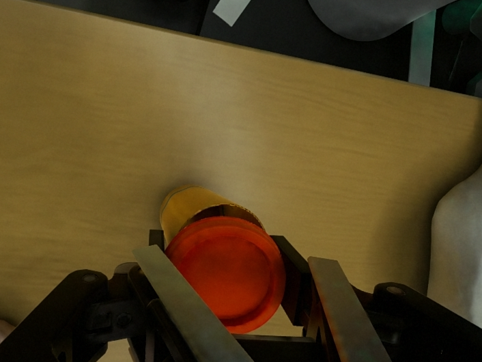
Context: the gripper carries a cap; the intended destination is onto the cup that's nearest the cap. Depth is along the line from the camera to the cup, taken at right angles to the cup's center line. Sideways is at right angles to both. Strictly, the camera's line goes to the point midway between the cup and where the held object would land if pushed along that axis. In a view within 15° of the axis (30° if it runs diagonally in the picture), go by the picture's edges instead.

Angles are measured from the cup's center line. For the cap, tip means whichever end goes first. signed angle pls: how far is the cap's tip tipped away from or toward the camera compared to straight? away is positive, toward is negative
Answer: +6°

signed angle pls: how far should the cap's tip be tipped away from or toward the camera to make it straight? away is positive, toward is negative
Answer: -6°

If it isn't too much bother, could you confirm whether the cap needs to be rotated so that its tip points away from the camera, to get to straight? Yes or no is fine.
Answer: No

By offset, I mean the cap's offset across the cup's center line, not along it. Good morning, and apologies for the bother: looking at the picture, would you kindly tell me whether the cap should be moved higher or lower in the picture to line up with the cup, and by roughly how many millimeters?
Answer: Higher, by 7.6 mm

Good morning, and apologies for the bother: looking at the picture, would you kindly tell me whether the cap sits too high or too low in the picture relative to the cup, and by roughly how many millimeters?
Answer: Too low, by 7.6 mm

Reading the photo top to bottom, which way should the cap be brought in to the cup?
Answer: Toward the top

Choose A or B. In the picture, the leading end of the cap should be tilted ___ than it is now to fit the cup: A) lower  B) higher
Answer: A
